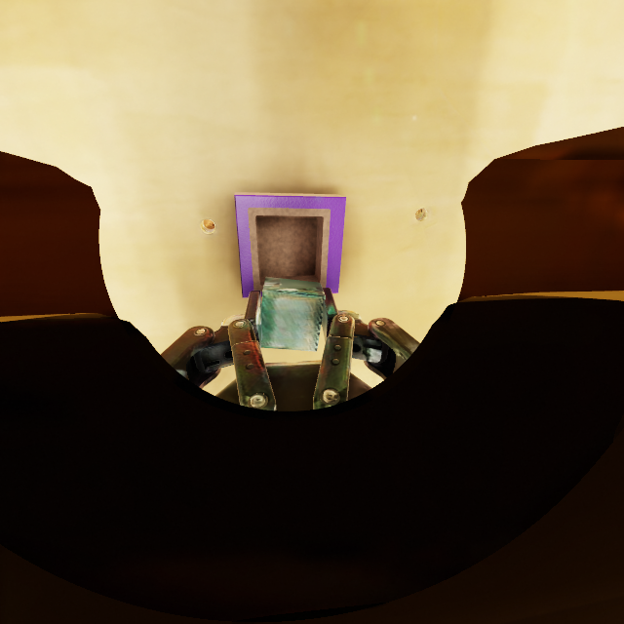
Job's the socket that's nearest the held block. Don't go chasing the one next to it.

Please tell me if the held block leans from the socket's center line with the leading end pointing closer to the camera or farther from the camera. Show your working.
Leading end at (290, 305)
20 mm back along its center line: (290, 318)
If it were straight, that would be at (294, 318)
The difference has a component of 2.0 px closer to the camera
At about 1.35 px/mm, that's 2.0 / 1.35 = 1.5 mm
Its back end leans asin(1.5 / 20) = 4° that way, so its leading end points farther from the camera
Answer: Farther

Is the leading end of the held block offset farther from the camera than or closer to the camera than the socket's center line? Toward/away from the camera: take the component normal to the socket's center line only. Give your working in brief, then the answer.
Leading end at (290, 305), socket at (290, 251)
Gap along the axis ≈ 6.6 mm
Pushed straight in, it lands at (289, 302)
Its miss has a component of 45.9 px farther from the camera
Scale that way ≈ 1.34 px/mm
Offset = 45.9 / 1.34 = 34.3 mm
Answer: Farther

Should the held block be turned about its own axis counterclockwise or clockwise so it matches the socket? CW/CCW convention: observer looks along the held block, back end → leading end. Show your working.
Across its leading end, its midline runs from (263, 303) to (316, 308)
Matched to the socket, that would run from (263, 305) to (317, 305)
So it's rolled about 6° clockwise
Answer: Counterclockwise

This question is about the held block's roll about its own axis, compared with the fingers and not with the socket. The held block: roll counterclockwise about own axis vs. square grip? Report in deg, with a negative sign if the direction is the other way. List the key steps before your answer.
Across its leading end, its midline runs from (263, 303) to (316, 308)
Square in the fingers, that would run from (263, 306) to (317, 304)
So it's rolled about 8° clockwise
Answer: -8

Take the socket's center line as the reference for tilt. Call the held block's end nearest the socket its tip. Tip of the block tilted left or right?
Right

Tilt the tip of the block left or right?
Left

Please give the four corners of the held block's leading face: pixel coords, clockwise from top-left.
(265, 276), (320, 281), (313, 332), (262, 328)

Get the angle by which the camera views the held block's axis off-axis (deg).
24 degrees

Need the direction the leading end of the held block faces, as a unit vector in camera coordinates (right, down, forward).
[-0.08, -0.42, 0.90]
